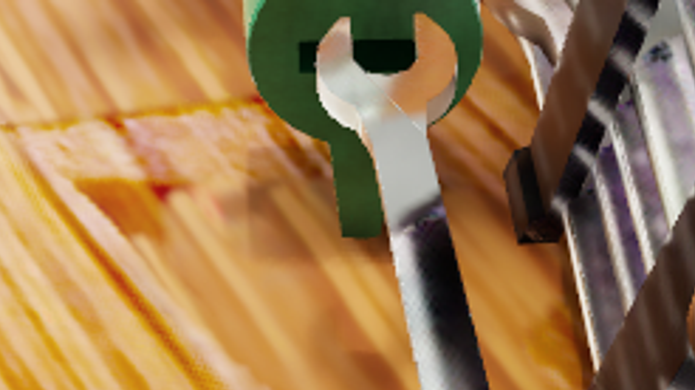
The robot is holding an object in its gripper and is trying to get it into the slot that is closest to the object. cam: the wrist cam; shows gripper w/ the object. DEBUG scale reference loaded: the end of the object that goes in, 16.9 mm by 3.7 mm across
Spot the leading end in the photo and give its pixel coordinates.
(378, 26)

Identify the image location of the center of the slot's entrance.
(366, 55)

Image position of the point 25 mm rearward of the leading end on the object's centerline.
(409, 178)

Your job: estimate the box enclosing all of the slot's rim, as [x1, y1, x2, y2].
[298, 38, 434, 73]

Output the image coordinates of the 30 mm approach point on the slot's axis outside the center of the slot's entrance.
(386, 226)

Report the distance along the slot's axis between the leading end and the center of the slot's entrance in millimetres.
8.1 mm

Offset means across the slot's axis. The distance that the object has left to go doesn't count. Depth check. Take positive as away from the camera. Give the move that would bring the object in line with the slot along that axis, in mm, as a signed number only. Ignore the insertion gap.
+10.9

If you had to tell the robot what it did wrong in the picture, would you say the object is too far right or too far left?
I'd say it's too far right.

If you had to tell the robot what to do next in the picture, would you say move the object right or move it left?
I'd say move it left.
